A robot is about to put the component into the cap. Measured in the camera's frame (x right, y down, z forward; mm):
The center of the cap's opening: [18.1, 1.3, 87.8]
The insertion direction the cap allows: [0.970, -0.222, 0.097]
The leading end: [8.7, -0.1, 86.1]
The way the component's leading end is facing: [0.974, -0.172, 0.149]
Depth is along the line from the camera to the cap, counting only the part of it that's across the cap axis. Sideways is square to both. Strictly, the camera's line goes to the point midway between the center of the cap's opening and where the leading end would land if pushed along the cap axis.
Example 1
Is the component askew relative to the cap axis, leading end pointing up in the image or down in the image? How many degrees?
3 degrees down
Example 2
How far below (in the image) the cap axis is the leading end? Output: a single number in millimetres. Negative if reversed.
-3.5
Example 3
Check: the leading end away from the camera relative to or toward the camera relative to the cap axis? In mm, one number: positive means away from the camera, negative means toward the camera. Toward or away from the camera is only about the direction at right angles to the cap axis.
-1.0
